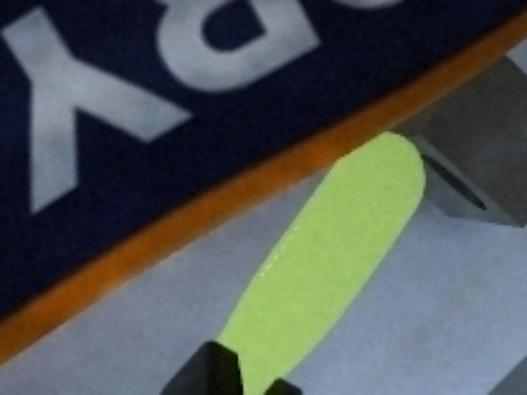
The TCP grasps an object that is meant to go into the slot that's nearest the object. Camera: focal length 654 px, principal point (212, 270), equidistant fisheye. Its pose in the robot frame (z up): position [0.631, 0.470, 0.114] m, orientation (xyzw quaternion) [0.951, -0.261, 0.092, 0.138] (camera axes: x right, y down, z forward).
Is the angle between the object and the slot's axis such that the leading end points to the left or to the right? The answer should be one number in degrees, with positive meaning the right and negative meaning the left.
2
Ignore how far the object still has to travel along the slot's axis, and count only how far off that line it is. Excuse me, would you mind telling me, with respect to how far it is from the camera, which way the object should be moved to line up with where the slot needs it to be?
Farther from the camera
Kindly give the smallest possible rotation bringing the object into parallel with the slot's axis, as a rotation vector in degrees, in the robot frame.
[-2, 4, 0]
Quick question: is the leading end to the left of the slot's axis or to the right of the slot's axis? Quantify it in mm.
Left, 14.4 mm
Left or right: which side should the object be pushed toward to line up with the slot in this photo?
right
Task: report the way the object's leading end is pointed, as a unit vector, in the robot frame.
[0.91, 0.41, 0.08]
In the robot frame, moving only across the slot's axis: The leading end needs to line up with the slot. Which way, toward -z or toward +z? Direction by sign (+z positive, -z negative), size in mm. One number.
-5.8
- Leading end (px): (408, 141)
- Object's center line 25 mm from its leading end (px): (344, 229)
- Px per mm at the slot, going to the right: 4.0
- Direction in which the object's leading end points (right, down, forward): [0.59, -0.80, -0.11]
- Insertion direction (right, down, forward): [0.58, -0.82, -0.04]
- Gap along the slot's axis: 2.4 mm
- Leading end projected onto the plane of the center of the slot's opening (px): (414, 133)
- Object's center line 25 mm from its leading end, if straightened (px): (348, 231)
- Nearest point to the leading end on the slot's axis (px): (449, 190)
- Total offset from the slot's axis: 20.7 mm
